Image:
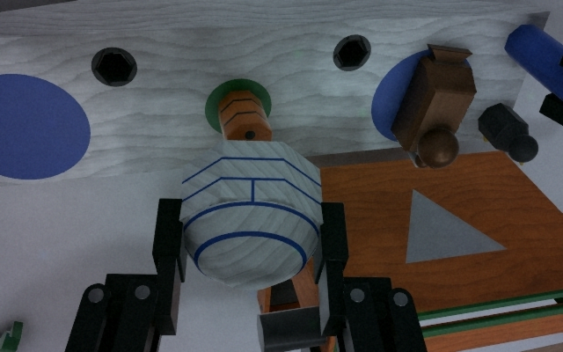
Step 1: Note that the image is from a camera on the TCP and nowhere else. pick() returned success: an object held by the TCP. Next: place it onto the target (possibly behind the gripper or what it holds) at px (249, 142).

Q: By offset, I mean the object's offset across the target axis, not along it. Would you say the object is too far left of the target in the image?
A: Yes

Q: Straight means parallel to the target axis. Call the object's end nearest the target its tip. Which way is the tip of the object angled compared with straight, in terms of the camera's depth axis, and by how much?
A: Toward the camera, 10°

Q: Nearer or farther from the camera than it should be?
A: nearer

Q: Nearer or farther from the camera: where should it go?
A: farther

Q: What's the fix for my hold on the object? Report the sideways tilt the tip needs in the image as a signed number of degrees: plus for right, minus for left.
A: -13°
